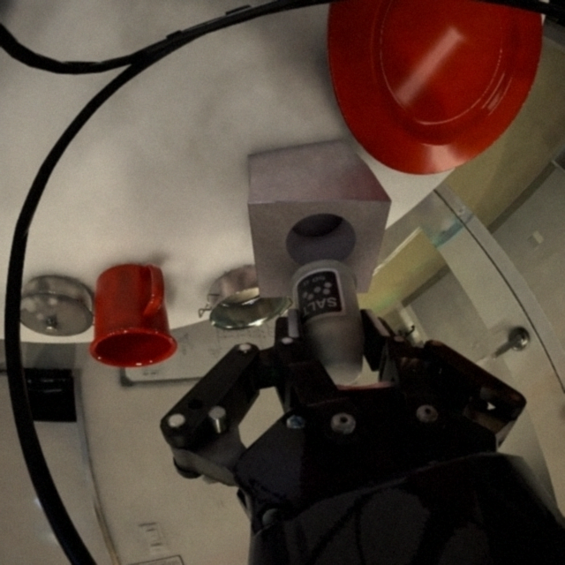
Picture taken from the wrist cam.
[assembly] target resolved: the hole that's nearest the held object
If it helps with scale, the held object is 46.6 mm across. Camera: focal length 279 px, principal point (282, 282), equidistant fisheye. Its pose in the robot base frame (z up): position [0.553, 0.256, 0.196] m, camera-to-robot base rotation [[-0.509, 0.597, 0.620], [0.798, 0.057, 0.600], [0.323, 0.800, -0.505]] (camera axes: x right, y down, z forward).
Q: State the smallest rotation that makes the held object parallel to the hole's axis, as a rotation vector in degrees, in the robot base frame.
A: [-4, 3, 1]
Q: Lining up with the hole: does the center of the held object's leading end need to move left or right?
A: right
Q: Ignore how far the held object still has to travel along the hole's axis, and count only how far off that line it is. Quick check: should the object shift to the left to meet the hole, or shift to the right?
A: It should shift to the right.
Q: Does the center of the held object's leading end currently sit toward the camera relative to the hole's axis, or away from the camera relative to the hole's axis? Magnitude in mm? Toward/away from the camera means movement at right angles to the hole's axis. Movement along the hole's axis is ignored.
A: away, 22.7 mm
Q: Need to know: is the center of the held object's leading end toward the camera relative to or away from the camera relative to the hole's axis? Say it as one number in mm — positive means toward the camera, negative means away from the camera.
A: -22.7
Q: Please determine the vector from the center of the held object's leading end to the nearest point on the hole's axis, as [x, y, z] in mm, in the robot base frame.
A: [-19.2, -12.0, -4.4]
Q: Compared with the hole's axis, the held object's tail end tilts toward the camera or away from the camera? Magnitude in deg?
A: toward, 5°
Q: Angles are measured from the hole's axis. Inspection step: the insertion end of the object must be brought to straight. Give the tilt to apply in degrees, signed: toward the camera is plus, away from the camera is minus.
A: 5°
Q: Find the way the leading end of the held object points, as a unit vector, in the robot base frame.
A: [0.06, 0.40, -0.91]
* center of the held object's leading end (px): (323, 285)
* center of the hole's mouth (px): (321, 243)
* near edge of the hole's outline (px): (315, 214)
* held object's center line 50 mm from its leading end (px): (332, 345)
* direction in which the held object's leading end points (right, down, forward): [-0.01, -0.67, 0.74]
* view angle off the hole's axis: 40°
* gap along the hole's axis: 16.9 mm
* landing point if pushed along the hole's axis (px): (320, 267)
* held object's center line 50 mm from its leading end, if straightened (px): (333, 349)
